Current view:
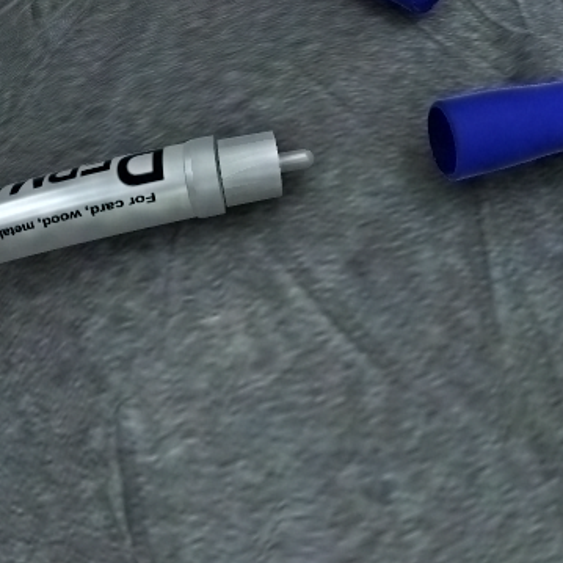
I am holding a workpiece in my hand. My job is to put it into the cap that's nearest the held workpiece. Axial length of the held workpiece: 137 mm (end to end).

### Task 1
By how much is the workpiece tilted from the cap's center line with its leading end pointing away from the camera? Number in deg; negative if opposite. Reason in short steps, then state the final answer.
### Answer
If it were straight, the workpiece would be seen about 87° from end-on
It's seen about 80° from end-on
Its tail end leans 87 - 80 = 7° toward the camera, so its leading end points away from the camera
Final answer: 7
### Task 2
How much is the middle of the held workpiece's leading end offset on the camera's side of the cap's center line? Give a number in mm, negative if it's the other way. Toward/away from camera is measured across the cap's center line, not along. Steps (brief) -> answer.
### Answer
Leading end at (313, 157), cap at (441, 141)
Gap along the axis ≈ 24.9 mm
Pushed straight in, it lands at (428, 129)
Its miss has a component of 10.0 px away from the camera
Scale that way ≈ 1.56 px/mm
Offset = 10.0 / 1.56 = 6.4 mm
Final answer: -6.4
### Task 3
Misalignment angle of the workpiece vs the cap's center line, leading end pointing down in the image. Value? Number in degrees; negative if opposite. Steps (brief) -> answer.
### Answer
Leading end at (313, 157)
50 mm back along its center line: (76, 205)
If it were straight, that would be at (92, 225)
The difference has a component of 22.8 px up in the image
At about 5.14 px/mm, that's 22.8 / 5.14 = 4.4 mm
Its tail end leans asin(4.4 / 50) = 5° that way, so its leading end points down in the image
Final answer: 5
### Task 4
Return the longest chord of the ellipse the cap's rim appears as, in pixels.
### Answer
70
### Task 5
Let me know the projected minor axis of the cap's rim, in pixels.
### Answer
24
